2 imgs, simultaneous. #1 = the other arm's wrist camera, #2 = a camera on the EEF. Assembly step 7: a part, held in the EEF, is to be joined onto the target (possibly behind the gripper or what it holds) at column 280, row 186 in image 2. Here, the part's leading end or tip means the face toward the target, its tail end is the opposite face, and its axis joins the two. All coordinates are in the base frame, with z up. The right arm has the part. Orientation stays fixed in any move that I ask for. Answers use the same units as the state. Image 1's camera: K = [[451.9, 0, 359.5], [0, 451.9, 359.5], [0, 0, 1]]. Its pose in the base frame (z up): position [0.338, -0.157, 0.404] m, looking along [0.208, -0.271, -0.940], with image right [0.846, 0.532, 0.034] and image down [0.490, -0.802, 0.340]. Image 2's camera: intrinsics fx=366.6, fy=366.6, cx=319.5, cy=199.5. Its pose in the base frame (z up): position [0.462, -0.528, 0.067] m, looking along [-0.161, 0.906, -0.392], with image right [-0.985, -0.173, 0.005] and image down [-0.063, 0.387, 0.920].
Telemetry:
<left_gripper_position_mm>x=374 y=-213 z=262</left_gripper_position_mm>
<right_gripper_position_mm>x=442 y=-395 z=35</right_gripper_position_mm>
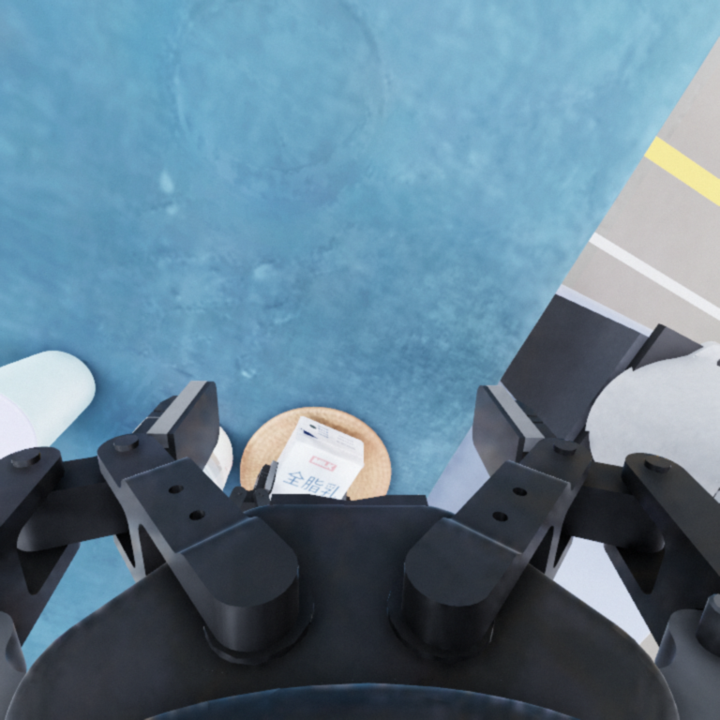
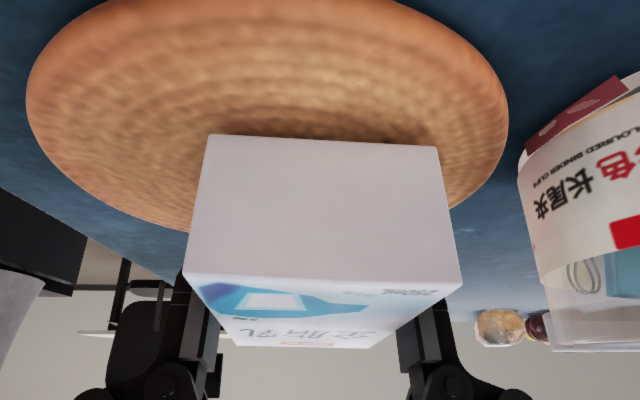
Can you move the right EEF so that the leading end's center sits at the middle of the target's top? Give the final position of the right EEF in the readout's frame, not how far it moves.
x=456 y=-408 z=26
